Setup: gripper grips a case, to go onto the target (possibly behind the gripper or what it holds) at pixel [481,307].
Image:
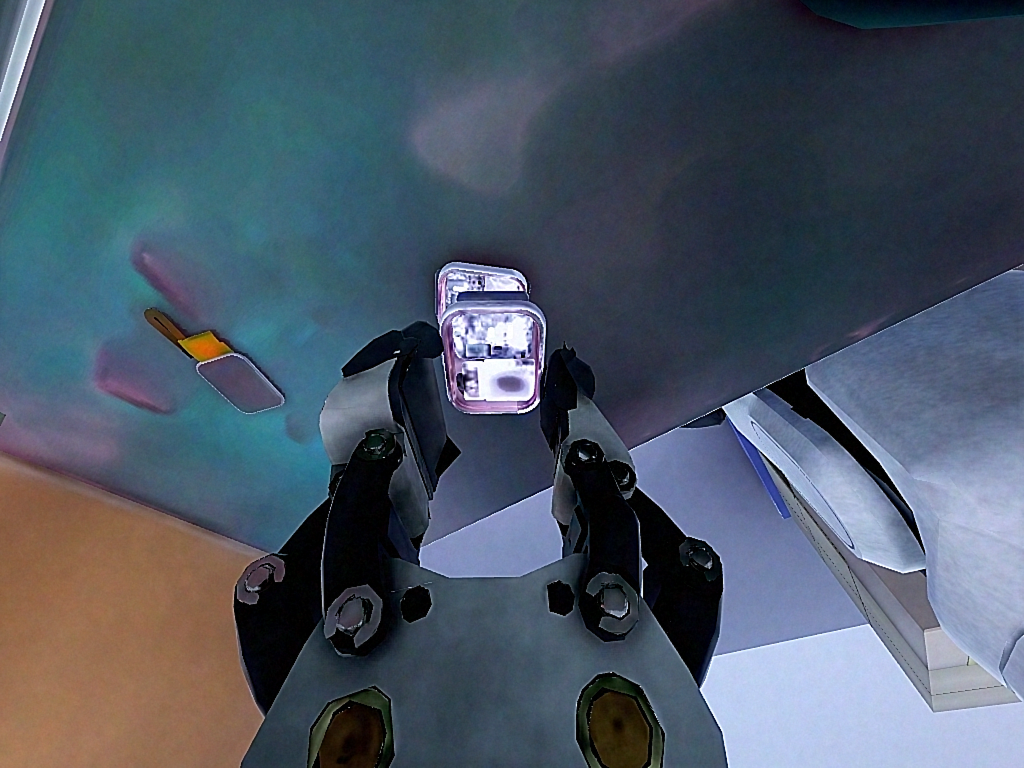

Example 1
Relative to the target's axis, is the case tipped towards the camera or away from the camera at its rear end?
towards

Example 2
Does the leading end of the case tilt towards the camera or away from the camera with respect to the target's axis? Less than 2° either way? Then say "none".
away

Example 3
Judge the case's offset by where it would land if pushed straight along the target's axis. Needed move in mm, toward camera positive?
-4.4 mm

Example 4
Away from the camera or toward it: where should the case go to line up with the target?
Away from it

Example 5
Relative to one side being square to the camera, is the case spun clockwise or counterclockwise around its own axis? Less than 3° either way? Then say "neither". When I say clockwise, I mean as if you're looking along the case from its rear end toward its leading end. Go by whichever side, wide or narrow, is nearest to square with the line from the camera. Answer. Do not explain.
counterclockwise

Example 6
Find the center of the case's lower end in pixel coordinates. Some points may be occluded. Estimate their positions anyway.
[494, 351]

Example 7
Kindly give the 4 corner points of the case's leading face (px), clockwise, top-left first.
[446, 290], [538, 289], [534, 400], [458, 401]

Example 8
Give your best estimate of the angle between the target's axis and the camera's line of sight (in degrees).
25°

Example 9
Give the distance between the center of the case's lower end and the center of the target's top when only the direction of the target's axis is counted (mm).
48.1 mm

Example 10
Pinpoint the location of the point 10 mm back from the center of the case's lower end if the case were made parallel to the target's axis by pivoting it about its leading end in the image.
[494, 365]

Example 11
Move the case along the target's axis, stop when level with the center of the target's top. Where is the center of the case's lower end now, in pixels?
[496, 300]
